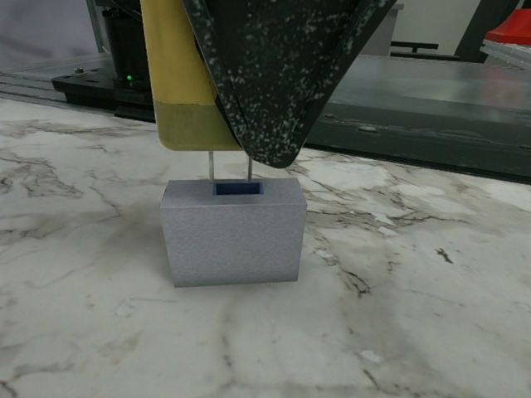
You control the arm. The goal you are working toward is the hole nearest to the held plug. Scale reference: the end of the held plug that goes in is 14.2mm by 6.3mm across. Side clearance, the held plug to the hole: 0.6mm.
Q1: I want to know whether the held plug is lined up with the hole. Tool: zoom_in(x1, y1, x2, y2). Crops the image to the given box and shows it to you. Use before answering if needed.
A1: zoom_in(170, 110, 270, 210)
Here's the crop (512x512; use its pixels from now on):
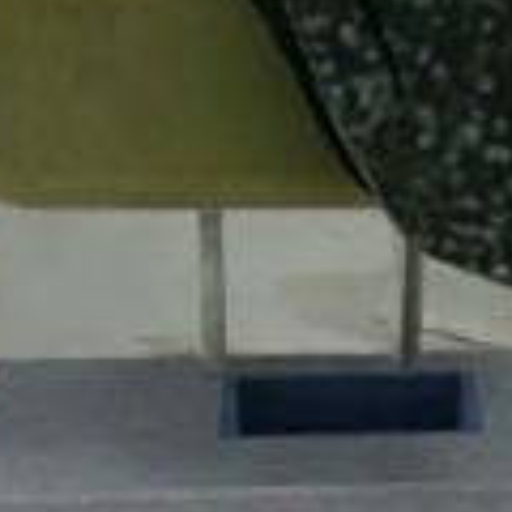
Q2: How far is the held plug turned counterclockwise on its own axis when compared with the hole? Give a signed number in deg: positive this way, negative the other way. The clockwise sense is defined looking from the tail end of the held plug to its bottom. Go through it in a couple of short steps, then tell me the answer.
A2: Across its bottom, its midline runs from [203, 370] to [413, 364]
Matched to the hole, that would run from [203, 366] to [414, 368]
So it's rolled about 4° counterclockwise
So: 4
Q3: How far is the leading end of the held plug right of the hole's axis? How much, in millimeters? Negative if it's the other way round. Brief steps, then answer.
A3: Bottom at [309, 367], hole at [349, 403]
Gap along the axis ≈ 1.6 mm
Pushed straight in, it lands at [310, 387]
Its miss has a component of 38.7 px left
Scale that way ≈ 14.84 px/mm
Offset = 38.7 / 14.84 = 2.6 mm
So: -2.6
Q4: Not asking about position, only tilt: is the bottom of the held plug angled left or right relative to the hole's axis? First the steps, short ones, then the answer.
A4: Bottom at [309, 367]
10 mm back along its center line: [310, 230]
If it were straight, that would be at [304, 231]
The difference has a component of 5.7 px right
At about 15.67 px/mm, that's 5.7 / 15.67 = 0.4 mm
Its tail end leans asin(0.4 / 10) = 2° that way, so its bottom points left
So: left
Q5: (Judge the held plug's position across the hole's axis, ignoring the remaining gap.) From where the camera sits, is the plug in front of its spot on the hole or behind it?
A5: behind
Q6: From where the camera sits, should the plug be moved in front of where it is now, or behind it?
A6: in front
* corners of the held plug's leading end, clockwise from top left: [202, 351], [408, 346], [419, 383], [204, 389]
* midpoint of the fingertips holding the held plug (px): [348, 66]
